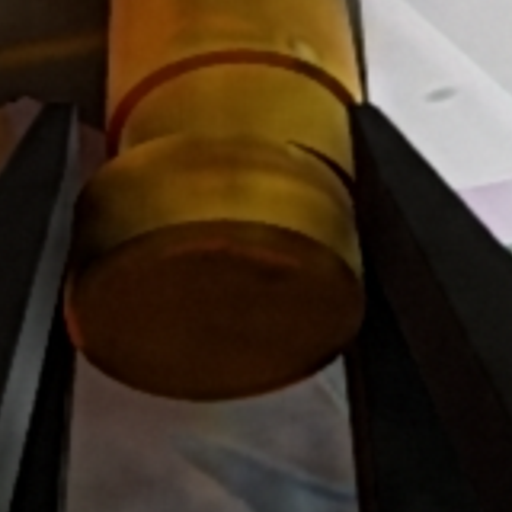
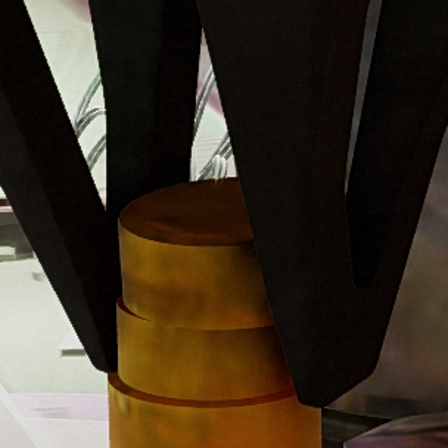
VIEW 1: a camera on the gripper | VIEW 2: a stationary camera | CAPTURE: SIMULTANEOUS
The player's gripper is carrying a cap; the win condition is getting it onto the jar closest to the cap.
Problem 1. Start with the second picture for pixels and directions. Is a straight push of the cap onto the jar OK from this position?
No. Swing the cap's tail end 2° to the right and 3° away from the viewer, pivoting on its leading end. Shift the cap 3 mm to the left and 1 mm away from the viewer. Then slide it straight on.
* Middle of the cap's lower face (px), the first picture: [211, 233]
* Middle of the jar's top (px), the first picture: [240, 219]
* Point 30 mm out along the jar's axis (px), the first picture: [255, 492]
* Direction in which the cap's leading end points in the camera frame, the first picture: [-0.02, -0.71, 0.70]
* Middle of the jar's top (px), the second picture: [211, 298]
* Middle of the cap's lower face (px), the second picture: [234, 291]
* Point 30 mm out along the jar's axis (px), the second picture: [207, 70]
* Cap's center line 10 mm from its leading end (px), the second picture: [229, 216]
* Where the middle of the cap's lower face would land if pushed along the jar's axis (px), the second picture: [234, 300]
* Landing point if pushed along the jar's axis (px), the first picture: [211, 223]
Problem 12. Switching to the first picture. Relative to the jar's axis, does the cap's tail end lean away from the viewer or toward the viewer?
Toward
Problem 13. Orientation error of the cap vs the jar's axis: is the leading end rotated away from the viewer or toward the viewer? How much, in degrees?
4° away
